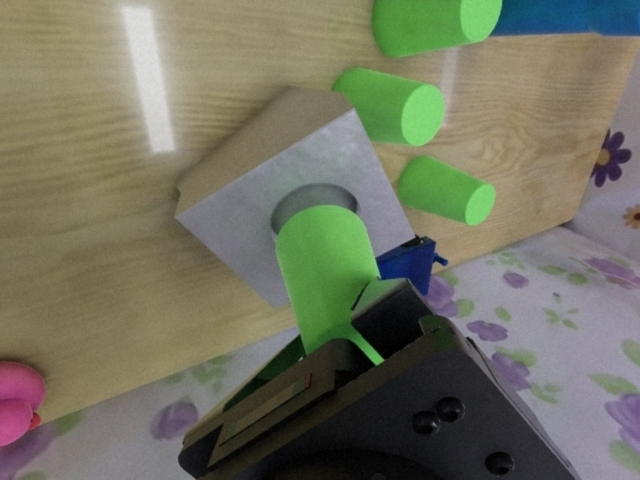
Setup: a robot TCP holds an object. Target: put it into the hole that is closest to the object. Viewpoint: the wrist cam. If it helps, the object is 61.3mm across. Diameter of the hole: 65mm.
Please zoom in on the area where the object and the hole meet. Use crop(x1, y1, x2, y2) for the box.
crop(140, 110, 420, 390)
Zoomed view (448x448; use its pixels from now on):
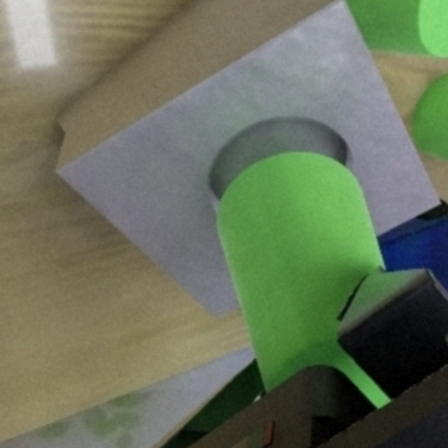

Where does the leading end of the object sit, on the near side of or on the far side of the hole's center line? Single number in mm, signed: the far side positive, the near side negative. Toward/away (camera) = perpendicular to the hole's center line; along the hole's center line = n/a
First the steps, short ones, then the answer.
Leading end at [291, 217], hole at [282, 182]
Gap along the axis ≈ 21.2 mm
Pushed straight in, it lands at [283, 187]
Its miss has a component of 5.1 px to the far side
Scale that way ≈ 1.81 px/mm
Offset = 5.1 / 1.81 = 2.8 mm
Final answer: 2.8

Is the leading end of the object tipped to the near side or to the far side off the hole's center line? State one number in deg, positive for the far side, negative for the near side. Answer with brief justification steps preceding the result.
Leading end at [291, 217]
50 mm back along its center line: [317, 302]
If it were straight, that would be at [317, 310]
The difference has a component of 7.3 px to the near side
At about 1.9 px/mm, that's 7.3 / 1.9 = 3.8 mm
Its rear end leans asin(3.8 / 50) = 4° that way, so its leading end points to the far side
Final answer: 4
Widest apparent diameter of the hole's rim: 149 px
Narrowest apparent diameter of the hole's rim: 119 px
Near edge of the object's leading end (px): [274, 155]
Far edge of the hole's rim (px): [297, 234]
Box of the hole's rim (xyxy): [207, 116, 354, 237]
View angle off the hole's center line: 37°
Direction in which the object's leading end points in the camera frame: [-0.17, -0.56, 0.81]
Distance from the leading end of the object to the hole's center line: 2.9 mm
